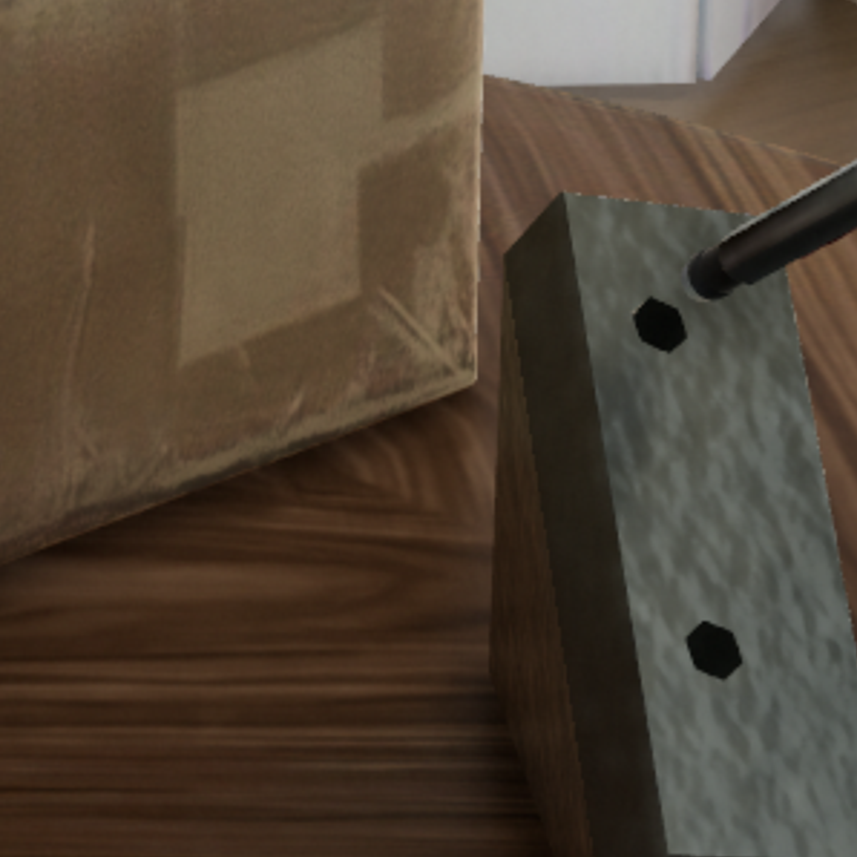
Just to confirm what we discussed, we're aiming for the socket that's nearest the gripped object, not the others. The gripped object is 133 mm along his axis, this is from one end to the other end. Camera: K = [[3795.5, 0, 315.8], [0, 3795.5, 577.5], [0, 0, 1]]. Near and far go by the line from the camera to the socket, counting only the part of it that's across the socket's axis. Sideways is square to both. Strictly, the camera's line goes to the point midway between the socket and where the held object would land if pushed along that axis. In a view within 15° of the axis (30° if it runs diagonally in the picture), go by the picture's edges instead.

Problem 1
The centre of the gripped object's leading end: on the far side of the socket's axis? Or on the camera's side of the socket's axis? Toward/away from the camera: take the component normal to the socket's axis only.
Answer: Far side

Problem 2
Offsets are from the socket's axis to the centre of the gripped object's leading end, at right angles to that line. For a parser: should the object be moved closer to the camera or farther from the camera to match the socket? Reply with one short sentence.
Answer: It should be moved closer to the camera.

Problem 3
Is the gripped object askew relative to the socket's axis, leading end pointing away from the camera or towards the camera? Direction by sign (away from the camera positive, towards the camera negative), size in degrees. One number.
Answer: +4

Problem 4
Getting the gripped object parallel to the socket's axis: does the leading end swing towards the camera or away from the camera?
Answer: Towards

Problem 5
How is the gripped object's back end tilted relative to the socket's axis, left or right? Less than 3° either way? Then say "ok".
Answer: Right

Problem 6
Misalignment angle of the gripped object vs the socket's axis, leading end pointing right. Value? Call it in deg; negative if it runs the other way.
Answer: -10
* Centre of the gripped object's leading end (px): [696, 283]
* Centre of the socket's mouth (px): [659, 325]
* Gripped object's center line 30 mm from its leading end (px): [813, 217]
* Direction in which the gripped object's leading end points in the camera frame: [-0.47, 0.25, 0.85]
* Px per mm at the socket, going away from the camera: 5.0
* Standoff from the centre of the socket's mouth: 10.9 mm
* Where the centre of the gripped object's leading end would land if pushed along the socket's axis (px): [662, 317]
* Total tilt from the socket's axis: 11°
